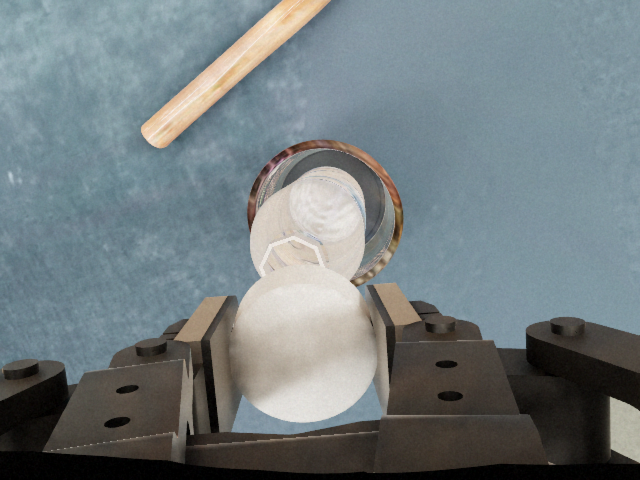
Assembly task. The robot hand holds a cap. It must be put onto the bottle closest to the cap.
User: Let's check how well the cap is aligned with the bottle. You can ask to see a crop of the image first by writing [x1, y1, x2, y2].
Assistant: [120, 150, 440, 470]
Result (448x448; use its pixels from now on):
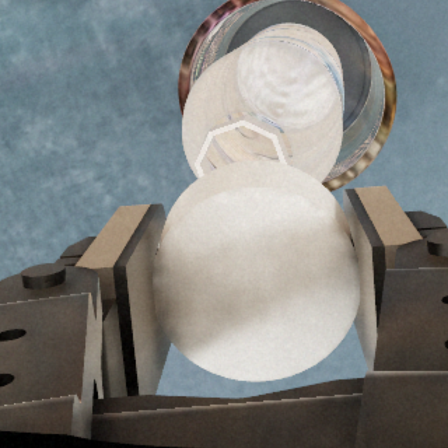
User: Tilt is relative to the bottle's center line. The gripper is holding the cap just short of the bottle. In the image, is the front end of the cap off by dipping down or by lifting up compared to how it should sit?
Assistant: up
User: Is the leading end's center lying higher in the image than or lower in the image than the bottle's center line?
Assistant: Higher
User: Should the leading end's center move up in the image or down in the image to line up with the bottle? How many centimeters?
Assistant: 0.61 cm down
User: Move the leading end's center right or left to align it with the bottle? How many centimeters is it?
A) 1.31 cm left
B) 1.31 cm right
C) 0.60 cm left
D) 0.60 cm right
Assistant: A
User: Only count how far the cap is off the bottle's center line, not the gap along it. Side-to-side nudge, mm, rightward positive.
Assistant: -13.1 mm
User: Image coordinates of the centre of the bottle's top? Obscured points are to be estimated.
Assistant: [241, 166]
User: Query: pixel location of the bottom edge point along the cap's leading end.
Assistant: [257, 339]
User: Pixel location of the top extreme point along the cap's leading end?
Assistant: [256, 160]
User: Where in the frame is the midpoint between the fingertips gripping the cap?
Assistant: [258, 267]
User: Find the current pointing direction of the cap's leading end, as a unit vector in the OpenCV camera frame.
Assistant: [-0.02, -0.25, 0.97]
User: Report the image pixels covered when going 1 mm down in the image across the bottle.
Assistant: 3.7
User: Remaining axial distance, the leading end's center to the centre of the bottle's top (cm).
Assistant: Hard to tell from nearly end-on: about 8.70 to 11.10 cm. A side view would help.
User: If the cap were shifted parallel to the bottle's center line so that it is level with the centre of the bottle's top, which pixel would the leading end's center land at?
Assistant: [290, 145]
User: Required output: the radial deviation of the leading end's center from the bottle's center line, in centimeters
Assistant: 1.45
